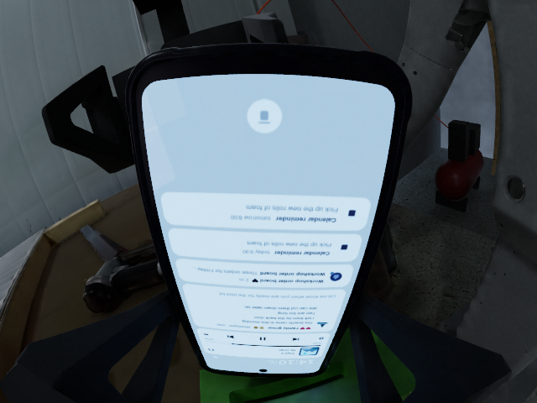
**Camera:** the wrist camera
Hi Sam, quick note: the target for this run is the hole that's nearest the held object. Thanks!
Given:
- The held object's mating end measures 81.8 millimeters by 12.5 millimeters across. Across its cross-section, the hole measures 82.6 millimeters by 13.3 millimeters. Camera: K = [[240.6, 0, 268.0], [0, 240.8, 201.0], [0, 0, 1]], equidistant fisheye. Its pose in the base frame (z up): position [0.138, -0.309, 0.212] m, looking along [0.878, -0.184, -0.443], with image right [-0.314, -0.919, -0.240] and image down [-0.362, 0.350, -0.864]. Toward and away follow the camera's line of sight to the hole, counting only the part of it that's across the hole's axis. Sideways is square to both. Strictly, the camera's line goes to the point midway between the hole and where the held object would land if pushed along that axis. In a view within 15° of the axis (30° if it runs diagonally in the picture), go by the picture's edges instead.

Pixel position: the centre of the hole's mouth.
x=287, y=387
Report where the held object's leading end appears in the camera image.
x=263, y=371
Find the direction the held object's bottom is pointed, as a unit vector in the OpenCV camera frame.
[-0.02, 0.89, 0.45]
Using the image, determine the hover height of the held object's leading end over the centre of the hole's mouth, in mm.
10.5 mm
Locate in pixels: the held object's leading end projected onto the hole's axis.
x=284, y=382
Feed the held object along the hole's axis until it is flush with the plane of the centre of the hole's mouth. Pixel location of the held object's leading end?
x=267, y=376
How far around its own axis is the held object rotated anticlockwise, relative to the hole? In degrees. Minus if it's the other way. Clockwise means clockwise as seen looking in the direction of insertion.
-13
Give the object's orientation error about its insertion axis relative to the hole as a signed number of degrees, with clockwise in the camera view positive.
13°
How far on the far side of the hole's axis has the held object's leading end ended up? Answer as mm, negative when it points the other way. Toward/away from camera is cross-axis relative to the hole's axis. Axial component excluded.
15.5
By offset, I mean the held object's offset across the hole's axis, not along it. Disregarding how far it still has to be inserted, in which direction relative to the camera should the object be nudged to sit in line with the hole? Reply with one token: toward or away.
toward
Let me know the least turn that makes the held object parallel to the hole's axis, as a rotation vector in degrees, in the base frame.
[-14, 5, 0]
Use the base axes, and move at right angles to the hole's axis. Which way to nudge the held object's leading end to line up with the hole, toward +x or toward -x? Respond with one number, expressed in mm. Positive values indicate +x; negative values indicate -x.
-13.9
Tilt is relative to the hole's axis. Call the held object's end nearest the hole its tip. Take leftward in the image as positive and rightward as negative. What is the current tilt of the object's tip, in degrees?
13°
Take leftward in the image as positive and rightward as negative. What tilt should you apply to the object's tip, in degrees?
-13°
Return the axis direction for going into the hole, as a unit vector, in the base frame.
[0.00, 0.00, -1.00]
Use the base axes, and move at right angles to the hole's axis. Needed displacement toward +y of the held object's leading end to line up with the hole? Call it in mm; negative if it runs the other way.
-9.8
